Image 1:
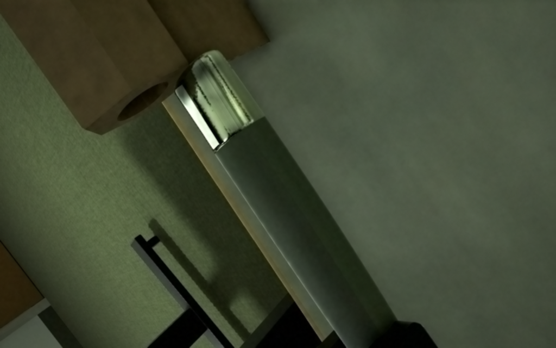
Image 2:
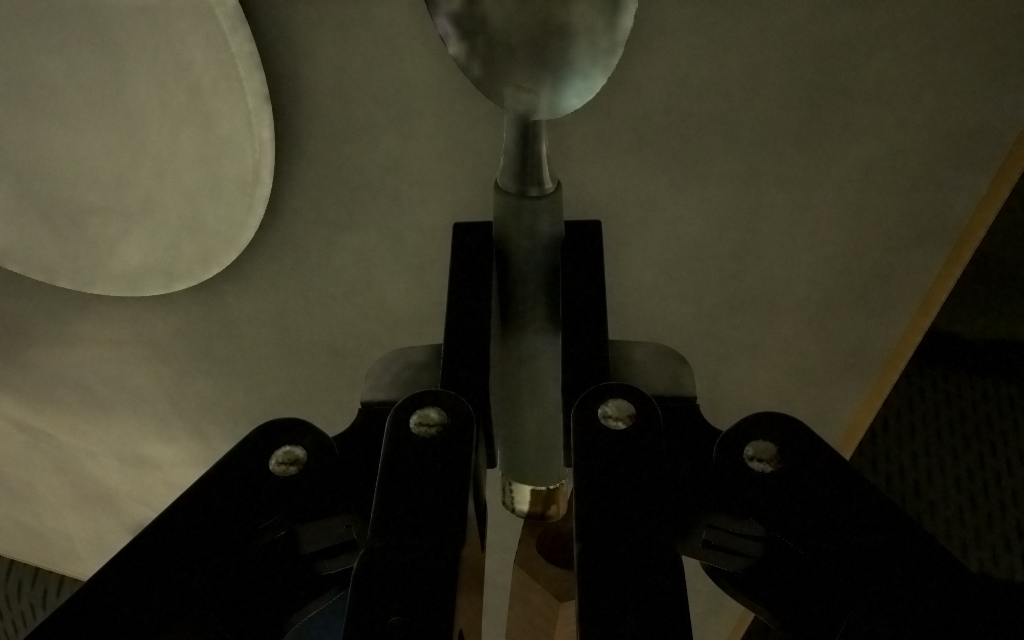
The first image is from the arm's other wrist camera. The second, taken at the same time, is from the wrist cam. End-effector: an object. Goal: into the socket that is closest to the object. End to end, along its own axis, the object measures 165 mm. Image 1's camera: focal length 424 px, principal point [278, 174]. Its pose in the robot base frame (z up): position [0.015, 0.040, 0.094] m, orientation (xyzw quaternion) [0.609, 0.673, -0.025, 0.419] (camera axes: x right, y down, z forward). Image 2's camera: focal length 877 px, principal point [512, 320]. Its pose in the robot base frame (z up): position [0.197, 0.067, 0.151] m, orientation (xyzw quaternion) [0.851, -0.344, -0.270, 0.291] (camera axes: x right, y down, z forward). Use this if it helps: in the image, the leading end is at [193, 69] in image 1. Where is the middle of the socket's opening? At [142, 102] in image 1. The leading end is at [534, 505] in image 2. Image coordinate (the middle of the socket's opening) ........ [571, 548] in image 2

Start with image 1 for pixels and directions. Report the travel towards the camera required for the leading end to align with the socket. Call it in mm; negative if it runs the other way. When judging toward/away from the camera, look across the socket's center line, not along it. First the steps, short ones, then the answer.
Image 1: leading end at [193, 69], socket at [142, 102]
Image 2: leading end at [534, 505], socket at [571, 548]
Let g be the gap along the axis, d the offset away from image 1's camera, and s the offset to the right in image 1
s ≈ 13.0 mm
In image 1 it looks -0.2 mm out along the axis: 0.98 g + 0.2 d - 0.01 s = -0.2
In image 2 it looks -10.8 mm across the axis (right is positive): 0.84 d - 0.54 s = -10.8
Solving: g = 0.8 mm, d = -4.5 mm
Answer: -4.5
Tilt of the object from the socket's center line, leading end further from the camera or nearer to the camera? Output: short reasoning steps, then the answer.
Leading end at [193, 69]
50 mm back along its center line: [325, 265]
If it were straight, that would be at [322, 260]
The difference has a component of 7.1 px nearer to the camera
At about 1.58 px/mm, that's 7.1 / 1.58 = 4.5 mm
Its back end leans asin(4.5 / 50) = 5° that way, so its leading end points further from the camera
Answer: Further
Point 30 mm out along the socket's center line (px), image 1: [220, 214]
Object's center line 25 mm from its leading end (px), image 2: [532, 446]
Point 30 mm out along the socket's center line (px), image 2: [586, 474]
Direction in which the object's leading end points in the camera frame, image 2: [0.03, 0.67, 0.74]
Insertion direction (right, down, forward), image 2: [-0.05, 0.70, 0.71]
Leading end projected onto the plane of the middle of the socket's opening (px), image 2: [533, 507]
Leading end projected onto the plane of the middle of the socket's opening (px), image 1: [191, 65]
